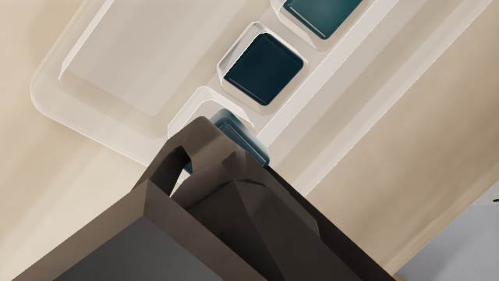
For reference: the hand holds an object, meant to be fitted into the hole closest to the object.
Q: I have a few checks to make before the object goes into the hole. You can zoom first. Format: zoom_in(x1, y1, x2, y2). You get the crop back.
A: zoom_in(120, 10, 340, 230)
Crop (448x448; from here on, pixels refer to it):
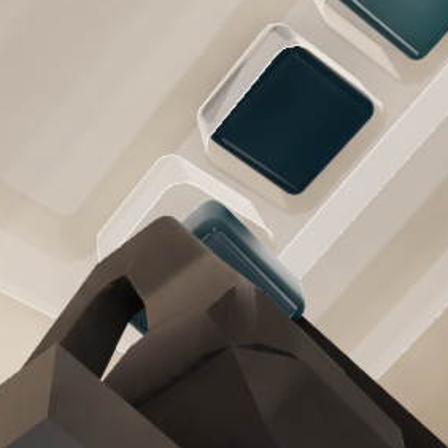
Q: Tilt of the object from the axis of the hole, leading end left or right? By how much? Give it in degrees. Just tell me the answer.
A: Right, 8 degrees
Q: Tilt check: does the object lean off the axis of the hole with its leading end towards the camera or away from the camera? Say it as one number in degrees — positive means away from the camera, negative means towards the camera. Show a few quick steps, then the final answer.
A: If it were straight, the object would be seen about 36° from end-on
It's seen about 28° from end-on
Its rear end leans 36 - 28 = 8° towards the camera, so its leading end points away from the camera
Answer: +8
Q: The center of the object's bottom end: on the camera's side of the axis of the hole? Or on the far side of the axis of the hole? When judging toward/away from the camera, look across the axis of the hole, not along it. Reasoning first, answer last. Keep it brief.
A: Leading end at [208, 279], hole at [188, 261]
Gap along the axis ≈ 16.2 mm
Pushed straight in, it lands at [188, 223]
Its miss has a component of 36.1 px towards the camera
Scale that way ≈ 5.19 px/mm
Offset = 36.1 / 5.19 = 7.0 mm
Answer: Camera's side
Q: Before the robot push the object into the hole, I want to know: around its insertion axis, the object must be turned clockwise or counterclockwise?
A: Counterclockwise
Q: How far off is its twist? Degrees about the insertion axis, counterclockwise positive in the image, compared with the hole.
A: -9
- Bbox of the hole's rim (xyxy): [90, 175, 283, 339]
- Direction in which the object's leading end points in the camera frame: [-0.07, -0.45, 0.89]
